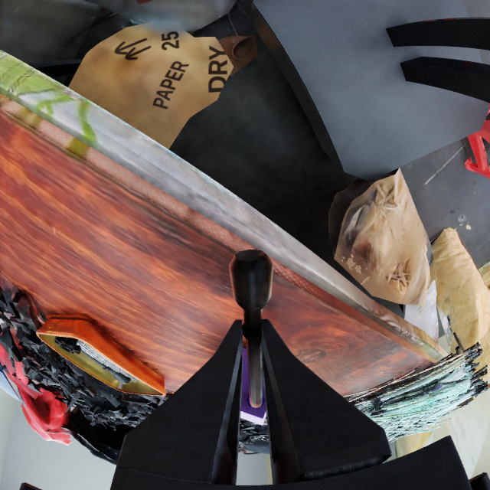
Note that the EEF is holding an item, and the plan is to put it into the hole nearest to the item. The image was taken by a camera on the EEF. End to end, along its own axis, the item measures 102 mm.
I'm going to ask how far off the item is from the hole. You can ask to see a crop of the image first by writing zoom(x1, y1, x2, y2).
zoom(200, 360, 300, 460)
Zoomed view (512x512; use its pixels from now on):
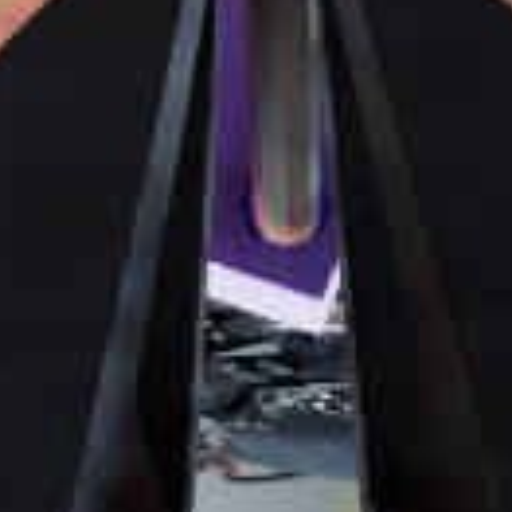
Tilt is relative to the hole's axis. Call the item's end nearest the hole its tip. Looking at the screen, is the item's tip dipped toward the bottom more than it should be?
Yes
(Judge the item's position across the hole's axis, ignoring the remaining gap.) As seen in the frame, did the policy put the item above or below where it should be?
Below
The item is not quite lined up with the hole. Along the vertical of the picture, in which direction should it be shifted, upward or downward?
Upward
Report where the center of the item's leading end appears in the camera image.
[287, 222]
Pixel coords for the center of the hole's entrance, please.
[285, 206]
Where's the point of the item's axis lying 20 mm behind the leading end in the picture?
[284, 133]
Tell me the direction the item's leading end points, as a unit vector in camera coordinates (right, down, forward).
[0.05, 0.94, 0.34]
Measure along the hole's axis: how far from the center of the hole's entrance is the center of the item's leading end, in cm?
Can't tell exactly when looking along the axis: about 0 to 1 cm. A look from the side would settle it.
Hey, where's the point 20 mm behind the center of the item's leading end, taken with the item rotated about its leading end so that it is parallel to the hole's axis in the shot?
[284, 186]
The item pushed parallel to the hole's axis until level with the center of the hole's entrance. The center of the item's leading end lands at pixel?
[287, 227]
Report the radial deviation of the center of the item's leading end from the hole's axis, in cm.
0.3
